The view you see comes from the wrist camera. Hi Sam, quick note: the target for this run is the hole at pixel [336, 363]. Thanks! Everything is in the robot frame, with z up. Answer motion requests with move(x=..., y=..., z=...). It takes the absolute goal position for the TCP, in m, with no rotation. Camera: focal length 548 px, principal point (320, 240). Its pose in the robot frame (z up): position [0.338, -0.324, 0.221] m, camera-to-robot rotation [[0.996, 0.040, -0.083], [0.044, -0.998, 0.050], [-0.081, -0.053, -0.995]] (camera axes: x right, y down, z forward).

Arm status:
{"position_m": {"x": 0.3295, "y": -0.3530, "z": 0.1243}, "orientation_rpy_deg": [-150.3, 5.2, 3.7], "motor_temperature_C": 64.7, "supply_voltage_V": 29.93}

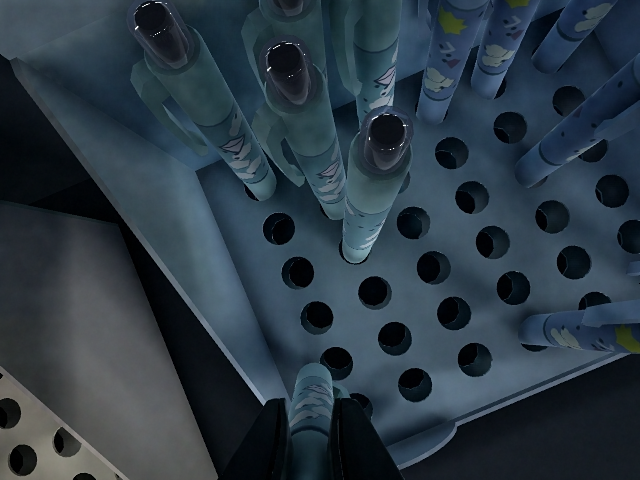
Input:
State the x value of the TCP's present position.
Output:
0.3295 m
